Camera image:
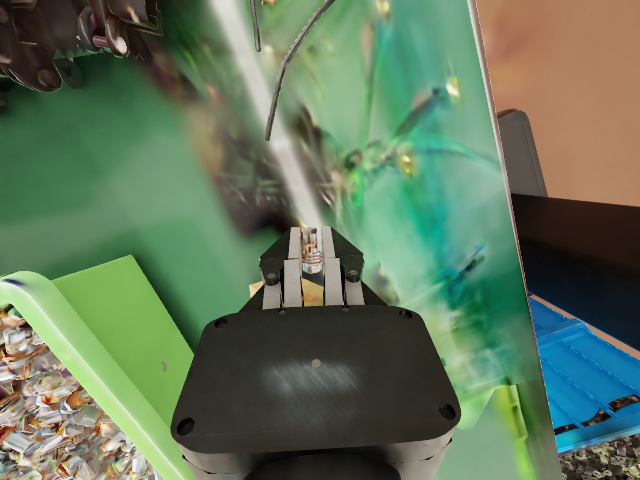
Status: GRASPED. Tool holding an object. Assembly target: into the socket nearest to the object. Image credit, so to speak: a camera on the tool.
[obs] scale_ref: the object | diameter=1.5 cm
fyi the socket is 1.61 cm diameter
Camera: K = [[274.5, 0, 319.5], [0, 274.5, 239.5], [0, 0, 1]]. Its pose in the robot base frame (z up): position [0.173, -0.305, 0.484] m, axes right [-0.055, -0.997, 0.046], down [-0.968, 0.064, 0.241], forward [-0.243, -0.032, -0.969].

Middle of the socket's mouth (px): (302, 297)
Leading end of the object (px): (312, 270)
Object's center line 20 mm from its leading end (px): (310, 243)
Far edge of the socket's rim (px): (302, 293)
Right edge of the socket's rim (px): (313, 296)
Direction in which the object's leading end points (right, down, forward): [0.05, 0.97, 0.24]
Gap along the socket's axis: 24.7 mm
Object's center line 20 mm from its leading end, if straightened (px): (310, 243)
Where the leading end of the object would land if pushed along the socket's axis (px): (314, 301)

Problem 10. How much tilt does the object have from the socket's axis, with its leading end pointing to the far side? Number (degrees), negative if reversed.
0

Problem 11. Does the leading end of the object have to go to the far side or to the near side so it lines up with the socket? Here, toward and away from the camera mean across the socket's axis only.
Far side

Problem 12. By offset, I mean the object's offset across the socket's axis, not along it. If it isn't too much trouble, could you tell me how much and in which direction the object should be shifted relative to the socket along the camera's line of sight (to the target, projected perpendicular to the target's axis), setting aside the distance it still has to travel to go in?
8.8 mm away from the camera

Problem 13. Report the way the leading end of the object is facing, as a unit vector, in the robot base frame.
[-1.00, 0.00, 0.00]

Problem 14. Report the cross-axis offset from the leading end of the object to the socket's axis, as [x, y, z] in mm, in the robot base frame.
[0.0, 9.1, -8.6]
